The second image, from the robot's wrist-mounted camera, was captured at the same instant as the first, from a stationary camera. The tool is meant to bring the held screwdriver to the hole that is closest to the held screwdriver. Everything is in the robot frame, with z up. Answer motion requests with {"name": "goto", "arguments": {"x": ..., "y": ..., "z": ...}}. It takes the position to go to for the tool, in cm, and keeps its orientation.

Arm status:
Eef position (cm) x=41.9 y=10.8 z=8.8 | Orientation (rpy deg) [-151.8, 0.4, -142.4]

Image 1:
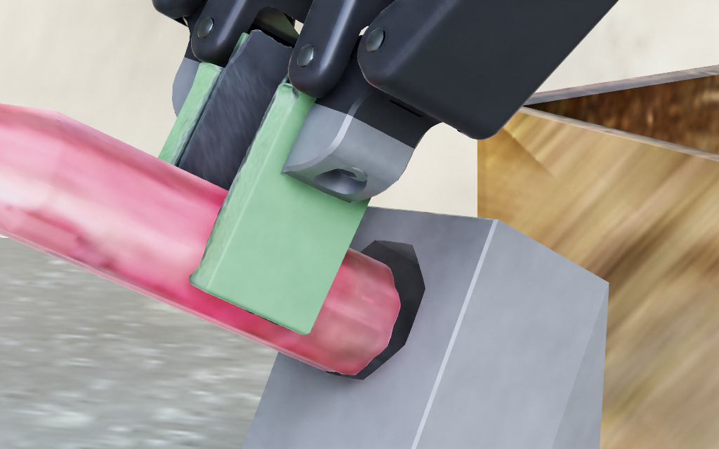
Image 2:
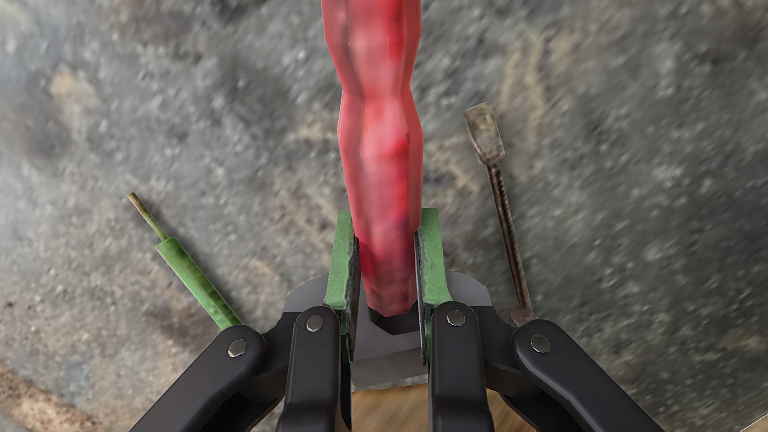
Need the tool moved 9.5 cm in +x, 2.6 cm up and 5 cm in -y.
{"name": "goto", "arguments": {"x": 51.4, "y": 5.8, "z": 11.4}}
